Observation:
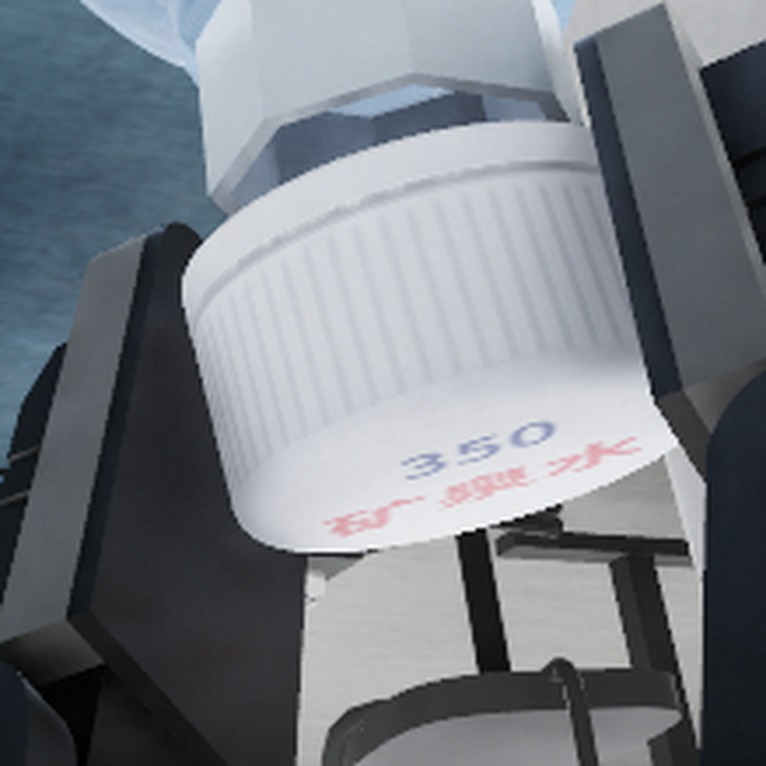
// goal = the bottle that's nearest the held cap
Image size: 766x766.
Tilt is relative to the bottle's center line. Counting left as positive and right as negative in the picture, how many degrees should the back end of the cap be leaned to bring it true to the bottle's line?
7°
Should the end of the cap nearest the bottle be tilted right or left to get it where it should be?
right
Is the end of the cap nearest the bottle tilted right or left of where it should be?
left
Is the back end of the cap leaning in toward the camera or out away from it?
away
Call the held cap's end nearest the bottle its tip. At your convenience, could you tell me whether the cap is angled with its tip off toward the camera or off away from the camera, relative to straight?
Toward
